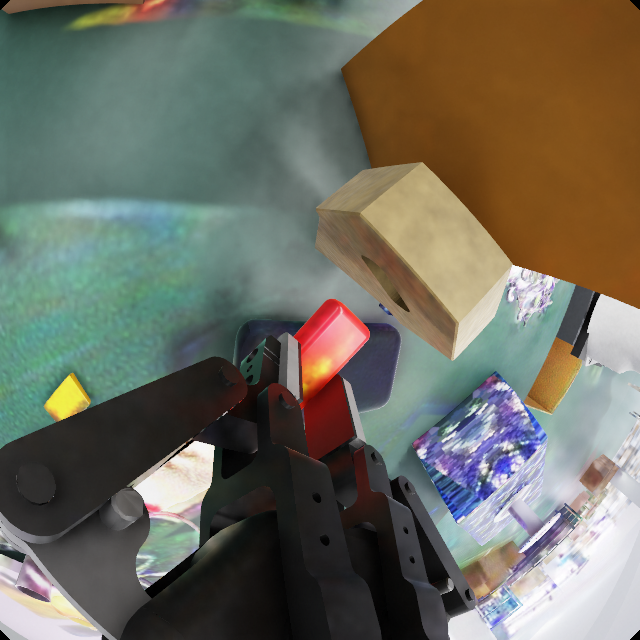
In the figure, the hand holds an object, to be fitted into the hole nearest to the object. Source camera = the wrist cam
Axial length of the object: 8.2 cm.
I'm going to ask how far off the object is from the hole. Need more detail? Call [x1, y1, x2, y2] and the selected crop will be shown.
[250, 200, 440, 390]
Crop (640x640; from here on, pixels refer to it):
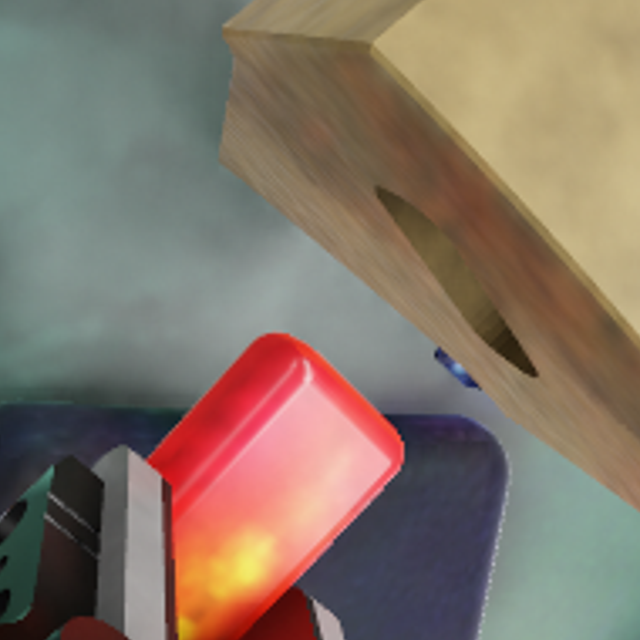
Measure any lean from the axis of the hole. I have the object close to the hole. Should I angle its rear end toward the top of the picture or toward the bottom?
Top
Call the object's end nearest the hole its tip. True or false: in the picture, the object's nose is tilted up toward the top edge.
True
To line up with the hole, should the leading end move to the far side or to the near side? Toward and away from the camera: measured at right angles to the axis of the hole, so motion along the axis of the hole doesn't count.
near side
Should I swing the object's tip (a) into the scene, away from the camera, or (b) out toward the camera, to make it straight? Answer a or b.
a
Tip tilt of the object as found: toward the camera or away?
As found, the tip is tilted 3° toward the camera.
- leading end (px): [350, 384]
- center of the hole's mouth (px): [458, 284]
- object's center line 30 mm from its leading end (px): [186, 562]
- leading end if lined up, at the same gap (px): [352, 382]
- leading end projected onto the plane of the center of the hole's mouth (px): [453, 289]
